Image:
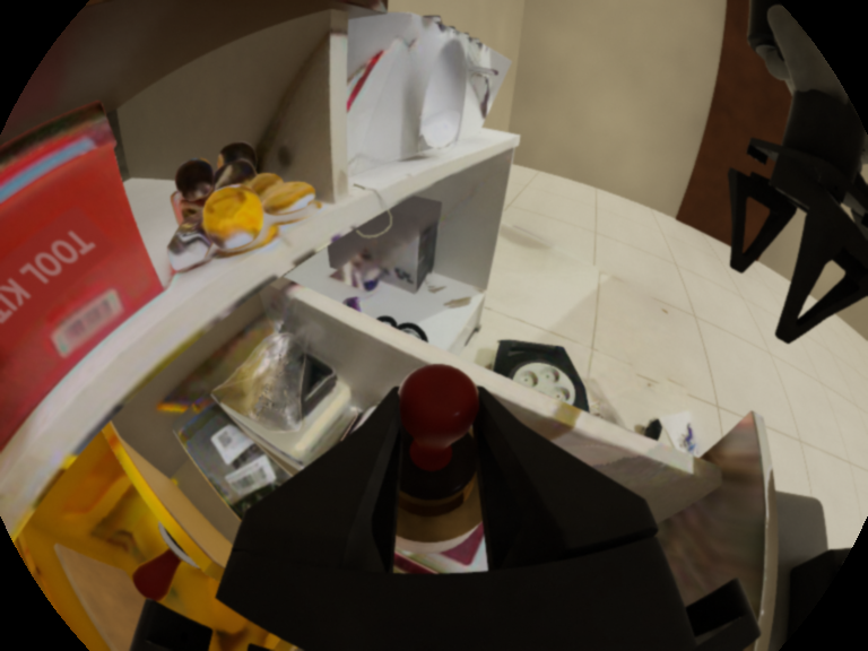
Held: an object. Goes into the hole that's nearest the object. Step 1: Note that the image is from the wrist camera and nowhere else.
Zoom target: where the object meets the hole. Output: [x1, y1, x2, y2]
[280, 350, 510, 580]
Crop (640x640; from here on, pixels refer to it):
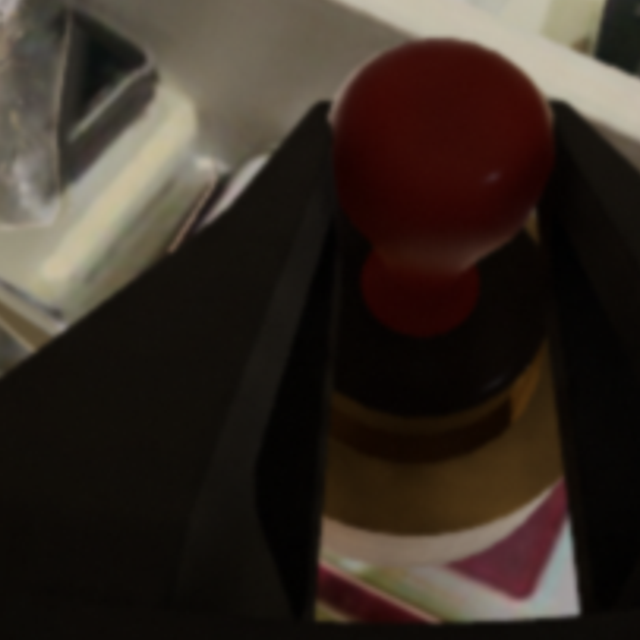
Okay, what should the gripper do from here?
Tilt the object's top 4° farther from the camera, pivoting on its leading end. Move the object 2.6 mm closer to the camera. Then push it straight in.
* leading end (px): (415, 316)
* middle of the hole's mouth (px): (412, 341)
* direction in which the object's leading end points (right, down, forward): [-0.06, 0.70, 0.72]
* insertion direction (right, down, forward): [-0.07, 0.74, 0.67]
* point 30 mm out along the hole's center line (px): (423, 267)
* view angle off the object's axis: 20°
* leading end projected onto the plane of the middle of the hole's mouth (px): (413, 328)
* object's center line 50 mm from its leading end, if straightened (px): (436, 164)
